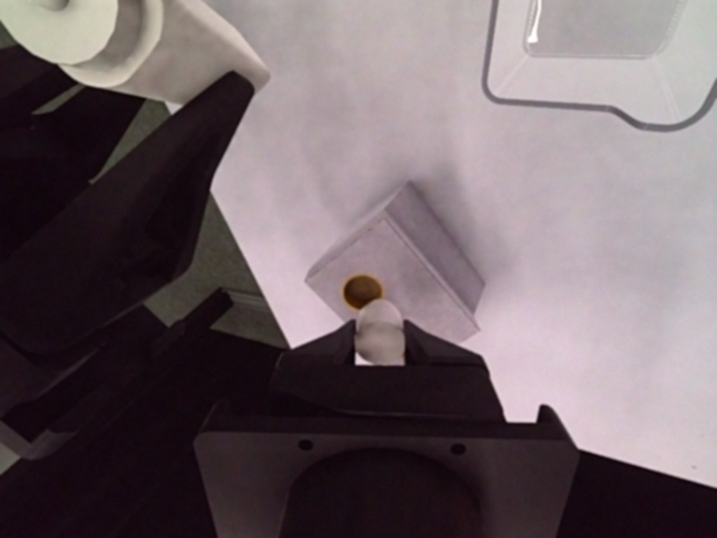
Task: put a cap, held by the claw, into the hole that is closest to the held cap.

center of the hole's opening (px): (362, 293)
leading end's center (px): (379, 317)
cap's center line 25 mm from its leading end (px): (380, 342)
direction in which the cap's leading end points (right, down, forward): [0.05, -0.39, 0.92]
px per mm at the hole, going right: 1.6
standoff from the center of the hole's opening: 24 mm
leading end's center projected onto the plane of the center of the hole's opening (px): (379, 298)

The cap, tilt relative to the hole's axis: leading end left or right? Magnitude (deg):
0 degrees

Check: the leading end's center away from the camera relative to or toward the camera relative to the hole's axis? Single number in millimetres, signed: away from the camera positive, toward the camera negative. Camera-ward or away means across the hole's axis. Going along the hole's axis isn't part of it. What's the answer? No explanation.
3

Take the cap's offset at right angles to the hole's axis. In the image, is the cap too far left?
No

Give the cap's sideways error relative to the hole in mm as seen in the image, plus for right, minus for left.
+11 mm
